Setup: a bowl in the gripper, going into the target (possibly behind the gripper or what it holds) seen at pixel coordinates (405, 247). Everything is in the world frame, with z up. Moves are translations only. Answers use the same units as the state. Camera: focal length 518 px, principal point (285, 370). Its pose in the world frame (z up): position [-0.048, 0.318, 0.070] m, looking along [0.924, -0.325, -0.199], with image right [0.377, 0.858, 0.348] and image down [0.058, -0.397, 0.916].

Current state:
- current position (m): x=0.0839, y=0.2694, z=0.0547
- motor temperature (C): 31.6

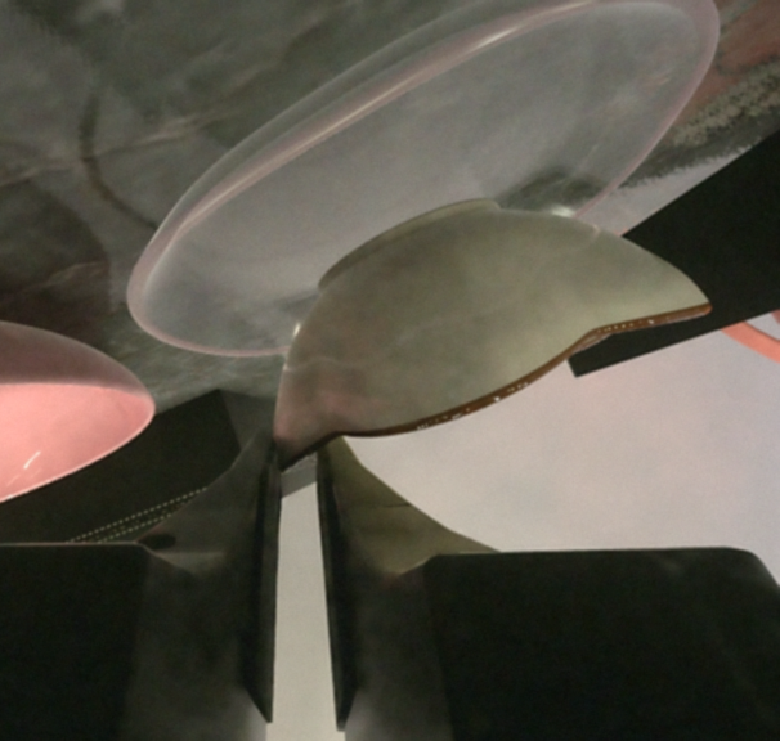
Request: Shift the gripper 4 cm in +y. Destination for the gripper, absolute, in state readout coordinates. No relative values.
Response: x=0.0839, y=0.3094, z=0.0547

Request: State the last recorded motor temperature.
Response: 31.6 C

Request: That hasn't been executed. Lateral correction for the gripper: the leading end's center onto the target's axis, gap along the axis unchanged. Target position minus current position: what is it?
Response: x=0.0078, y=0.0006, z=0.0000
